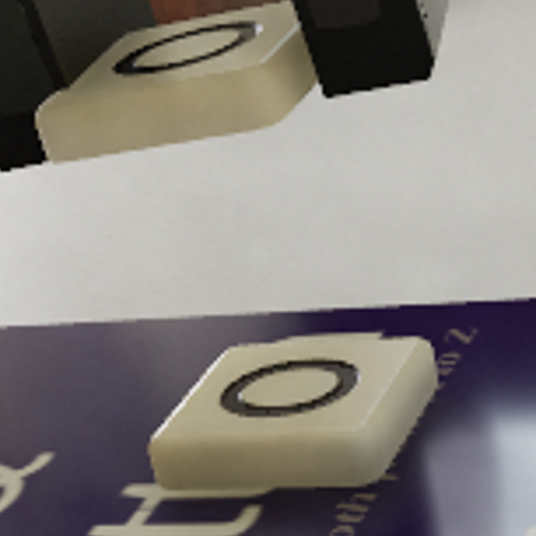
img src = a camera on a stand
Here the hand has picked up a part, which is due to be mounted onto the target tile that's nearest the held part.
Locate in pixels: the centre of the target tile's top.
(290, 386)

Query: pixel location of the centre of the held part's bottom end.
(204, 103)

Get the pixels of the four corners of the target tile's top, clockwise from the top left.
(224, 342), (436, 331), (367, 437), (137, 444)

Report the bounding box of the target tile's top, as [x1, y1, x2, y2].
[137, 331, 436, 444]

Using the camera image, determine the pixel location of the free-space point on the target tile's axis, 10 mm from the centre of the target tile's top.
(266, 273)

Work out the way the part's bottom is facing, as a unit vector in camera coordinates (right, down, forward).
[0.28, 0.89, 0.37]

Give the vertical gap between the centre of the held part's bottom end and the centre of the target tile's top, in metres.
0.0253 m

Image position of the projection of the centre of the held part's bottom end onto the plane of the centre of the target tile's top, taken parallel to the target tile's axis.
(271, 403)

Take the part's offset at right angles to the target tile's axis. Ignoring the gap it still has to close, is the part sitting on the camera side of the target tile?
Yes

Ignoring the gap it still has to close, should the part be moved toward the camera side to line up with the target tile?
No

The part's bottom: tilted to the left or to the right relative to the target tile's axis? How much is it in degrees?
Right, 4°

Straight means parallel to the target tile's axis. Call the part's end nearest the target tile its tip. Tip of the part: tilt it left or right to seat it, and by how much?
Left by 4°

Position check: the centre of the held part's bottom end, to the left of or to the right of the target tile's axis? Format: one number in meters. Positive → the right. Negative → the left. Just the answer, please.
-0.0018
